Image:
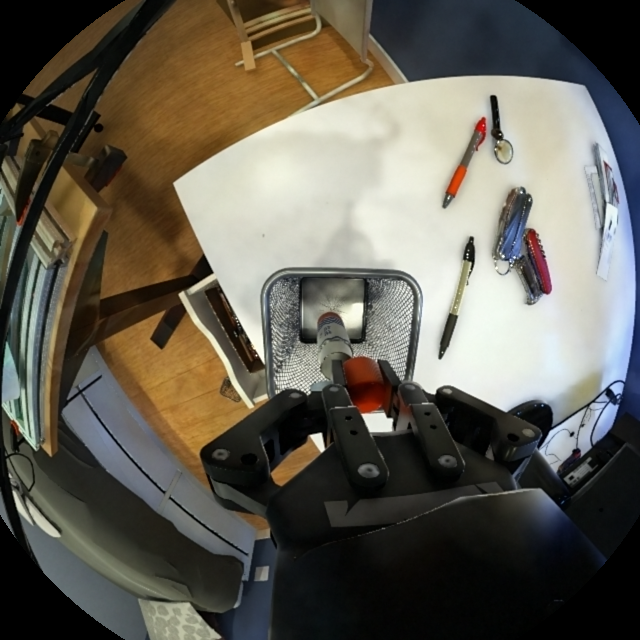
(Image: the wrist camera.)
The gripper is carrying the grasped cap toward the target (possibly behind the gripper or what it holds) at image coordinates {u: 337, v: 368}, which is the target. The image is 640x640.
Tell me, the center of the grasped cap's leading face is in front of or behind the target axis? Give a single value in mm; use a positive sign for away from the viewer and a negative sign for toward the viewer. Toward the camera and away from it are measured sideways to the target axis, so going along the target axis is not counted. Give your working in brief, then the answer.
Leading end at (359, 373), target at (337, 368)
Gap along the axis ≈ 7.0 mm
Pushed straight on, it lands at (357, 368)
Its miss has a component of 5.3 px away from the viewer
Scale that way ≈ 1.32 px/mm
Offset = 5.3 / 1.32 = 4.0 mm
Final answer: +4.0
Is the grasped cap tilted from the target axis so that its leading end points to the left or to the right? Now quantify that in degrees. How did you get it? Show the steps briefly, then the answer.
Leading end at (359, 373)
20 mm back along its center line: (363, 393)
If it were straight, that would be at (364, 389)
The difference has a component of 1.6 px to the left
At about 1.72 px/mm, that's 1.6 / 1.72 = 0.9 mm
Its back end leans asin(0.9 / 20) = 3° that way, so its leading end points to the right
Final answer: Right, 3 deg
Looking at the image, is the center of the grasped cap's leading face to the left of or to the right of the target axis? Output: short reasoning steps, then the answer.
Leading end at (359, 373), target at (337, 368)
Gap along the axis ≈ 7.0 mm
Pushed straight on, it lands at (357, 368)
Its miss has a component of 19.4 px to the right
Scale that way ≈ 1.5 px/mm
Offset = 19.4 / 1.5 = 12.9 mm
Final answer: Right
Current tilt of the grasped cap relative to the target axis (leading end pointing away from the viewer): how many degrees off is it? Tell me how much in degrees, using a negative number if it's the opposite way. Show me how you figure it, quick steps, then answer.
Leading end at (359, 373)
20 mm back along its center line: (363, 393)
If it were straight, that would be at (364, 389)
The difference has a component of 4.7 px away from the viewer
At about 1.41 px/mm, that's 4.7 / 1.41 = 3.3 mm
Its back end leans asin(3.3 / 20) = 9° that way, so its leading end points toward the viewer
Final answer: -9
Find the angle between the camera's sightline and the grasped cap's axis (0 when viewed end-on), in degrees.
39 deg
